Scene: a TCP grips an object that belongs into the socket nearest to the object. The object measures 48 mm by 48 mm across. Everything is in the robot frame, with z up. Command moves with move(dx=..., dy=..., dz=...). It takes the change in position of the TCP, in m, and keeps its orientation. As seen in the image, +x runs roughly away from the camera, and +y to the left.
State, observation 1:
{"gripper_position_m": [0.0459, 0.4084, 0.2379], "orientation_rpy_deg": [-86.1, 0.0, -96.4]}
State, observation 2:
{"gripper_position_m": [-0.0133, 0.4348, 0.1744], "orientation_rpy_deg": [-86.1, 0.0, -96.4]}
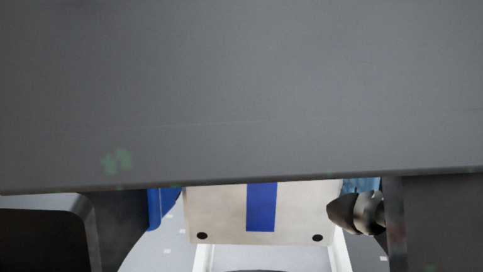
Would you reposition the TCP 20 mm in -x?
move(dx=-0.0200, dy=0.0000, dz=0.0000)
